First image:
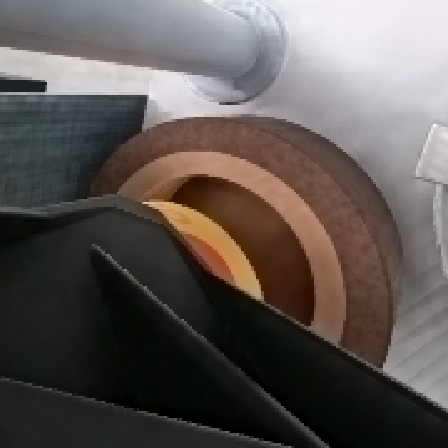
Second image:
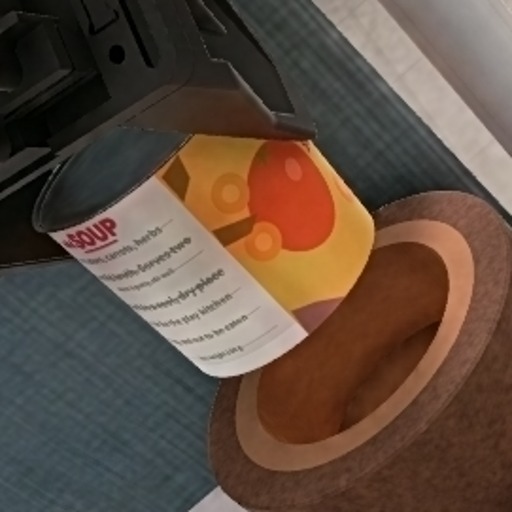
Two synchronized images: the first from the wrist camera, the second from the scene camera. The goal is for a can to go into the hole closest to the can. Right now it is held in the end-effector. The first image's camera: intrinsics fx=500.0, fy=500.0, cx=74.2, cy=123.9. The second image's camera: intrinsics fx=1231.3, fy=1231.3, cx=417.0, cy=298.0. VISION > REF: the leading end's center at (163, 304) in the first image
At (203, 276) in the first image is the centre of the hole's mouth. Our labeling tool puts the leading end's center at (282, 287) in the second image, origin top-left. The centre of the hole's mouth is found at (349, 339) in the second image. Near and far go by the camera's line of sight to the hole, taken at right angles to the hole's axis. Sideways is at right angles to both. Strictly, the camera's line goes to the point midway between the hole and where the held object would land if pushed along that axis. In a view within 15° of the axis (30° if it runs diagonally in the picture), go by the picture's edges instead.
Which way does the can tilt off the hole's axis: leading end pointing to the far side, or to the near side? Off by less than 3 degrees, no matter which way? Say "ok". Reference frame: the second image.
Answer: ok
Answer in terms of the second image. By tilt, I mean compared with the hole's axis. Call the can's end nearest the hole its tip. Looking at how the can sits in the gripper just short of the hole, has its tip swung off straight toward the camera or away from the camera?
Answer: Its tip has swung 2° toward the camera.
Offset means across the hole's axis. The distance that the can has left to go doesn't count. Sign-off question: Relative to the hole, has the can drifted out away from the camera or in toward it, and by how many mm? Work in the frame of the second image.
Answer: Out away from the camera, 2.7 mm
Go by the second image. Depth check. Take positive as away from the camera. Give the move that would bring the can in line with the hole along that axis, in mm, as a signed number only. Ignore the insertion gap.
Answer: -2.7
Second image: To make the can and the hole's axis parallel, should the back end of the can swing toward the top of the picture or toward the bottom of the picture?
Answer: down
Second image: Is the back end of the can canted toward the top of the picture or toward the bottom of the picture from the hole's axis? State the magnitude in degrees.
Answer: 4 degrees up
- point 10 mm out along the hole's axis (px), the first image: (191, 285)
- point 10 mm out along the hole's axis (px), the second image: (325, 316)
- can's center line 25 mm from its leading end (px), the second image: (218, 220)
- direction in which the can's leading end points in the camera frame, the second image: [0.57, 0.65, 0.50]
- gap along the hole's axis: 23.7 mm
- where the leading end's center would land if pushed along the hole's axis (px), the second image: (341, 340)
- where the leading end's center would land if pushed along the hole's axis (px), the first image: (196, 281)
